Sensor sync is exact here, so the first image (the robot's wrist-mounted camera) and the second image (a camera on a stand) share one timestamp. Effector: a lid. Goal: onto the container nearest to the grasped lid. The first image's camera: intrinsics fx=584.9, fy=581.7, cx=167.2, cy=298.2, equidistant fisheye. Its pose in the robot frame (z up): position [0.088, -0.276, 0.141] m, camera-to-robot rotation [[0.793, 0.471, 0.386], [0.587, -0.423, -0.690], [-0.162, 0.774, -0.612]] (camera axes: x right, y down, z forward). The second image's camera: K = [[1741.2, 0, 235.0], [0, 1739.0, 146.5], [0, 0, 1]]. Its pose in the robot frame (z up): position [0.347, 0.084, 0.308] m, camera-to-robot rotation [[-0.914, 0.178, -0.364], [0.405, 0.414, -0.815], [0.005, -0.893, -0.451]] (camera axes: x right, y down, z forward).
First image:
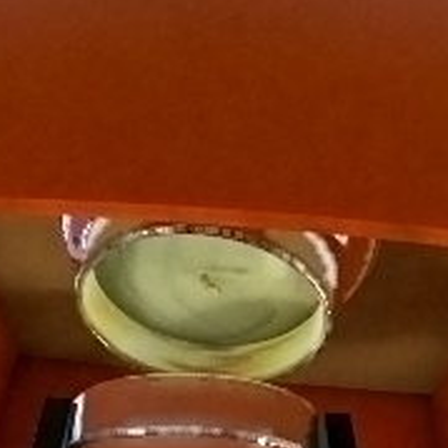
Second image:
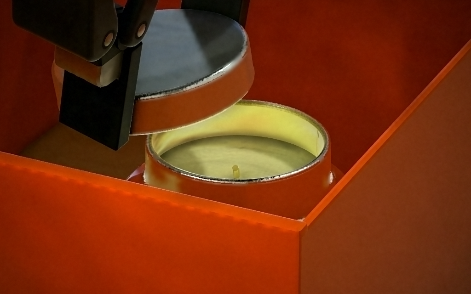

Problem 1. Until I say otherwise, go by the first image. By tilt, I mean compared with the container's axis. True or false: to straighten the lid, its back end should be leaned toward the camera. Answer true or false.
true
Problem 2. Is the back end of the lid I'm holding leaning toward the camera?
No.
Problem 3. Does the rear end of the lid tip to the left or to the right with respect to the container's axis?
right
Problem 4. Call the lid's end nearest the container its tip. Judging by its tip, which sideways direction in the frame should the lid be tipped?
Right
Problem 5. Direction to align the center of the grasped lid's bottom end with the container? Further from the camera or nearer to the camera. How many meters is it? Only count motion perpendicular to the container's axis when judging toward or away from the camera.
0.0295 m nearer
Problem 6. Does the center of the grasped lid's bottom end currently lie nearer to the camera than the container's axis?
no
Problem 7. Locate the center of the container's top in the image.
(200, 322)
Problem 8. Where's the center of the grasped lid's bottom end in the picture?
(193, 423)
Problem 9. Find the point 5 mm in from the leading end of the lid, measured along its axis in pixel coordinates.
(192, 442)
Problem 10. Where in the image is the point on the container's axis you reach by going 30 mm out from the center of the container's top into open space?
(180, 443)
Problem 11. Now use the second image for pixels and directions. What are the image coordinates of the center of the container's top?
(238, 137)
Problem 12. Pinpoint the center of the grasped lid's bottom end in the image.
(156, 87)
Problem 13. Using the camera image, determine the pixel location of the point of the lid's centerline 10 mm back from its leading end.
(151, 60)
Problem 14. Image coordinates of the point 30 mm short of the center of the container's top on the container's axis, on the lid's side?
(238, 50)
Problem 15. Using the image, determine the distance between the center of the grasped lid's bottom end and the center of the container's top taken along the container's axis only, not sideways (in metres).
0.0108
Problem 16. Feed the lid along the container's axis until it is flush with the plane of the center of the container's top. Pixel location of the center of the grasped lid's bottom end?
(156, 118)
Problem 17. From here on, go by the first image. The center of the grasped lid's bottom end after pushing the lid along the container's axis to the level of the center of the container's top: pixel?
(199, 387)
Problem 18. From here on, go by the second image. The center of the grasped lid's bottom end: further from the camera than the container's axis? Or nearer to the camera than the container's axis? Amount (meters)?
0.0144 m further
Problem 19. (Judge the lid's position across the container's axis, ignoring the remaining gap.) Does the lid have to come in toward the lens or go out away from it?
in
